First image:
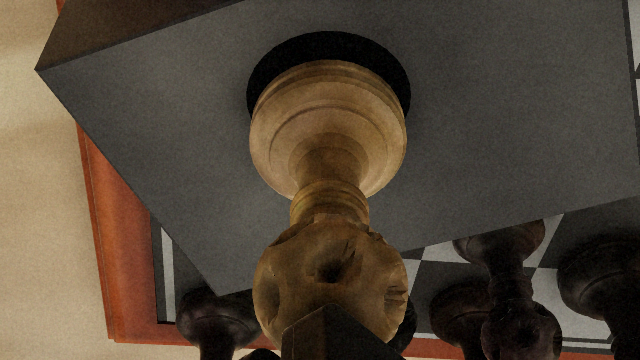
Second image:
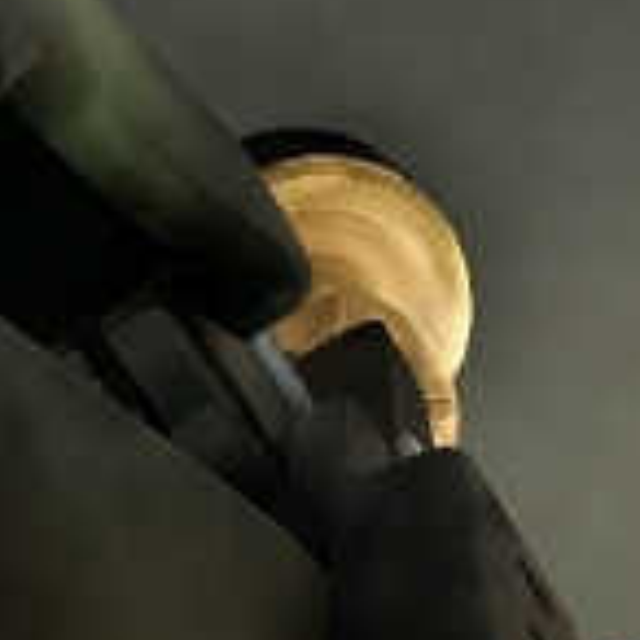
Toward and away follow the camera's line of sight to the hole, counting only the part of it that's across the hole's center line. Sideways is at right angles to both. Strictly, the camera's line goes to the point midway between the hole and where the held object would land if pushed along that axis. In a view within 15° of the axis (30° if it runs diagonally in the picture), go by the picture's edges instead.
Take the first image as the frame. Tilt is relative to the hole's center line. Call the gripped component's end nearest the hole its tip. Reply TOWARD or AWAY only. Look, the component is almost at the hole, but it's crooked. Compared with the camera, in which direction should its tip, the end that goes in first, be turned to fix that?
TOWARD
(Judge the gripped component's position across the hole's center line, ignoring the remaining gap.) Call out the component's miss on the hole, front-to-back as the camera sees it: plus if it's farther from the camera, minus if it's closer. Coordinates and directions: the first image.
+3 mm
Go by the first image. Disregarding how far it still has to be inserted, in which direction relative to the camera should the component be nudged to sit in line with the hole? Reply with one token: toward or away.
toward
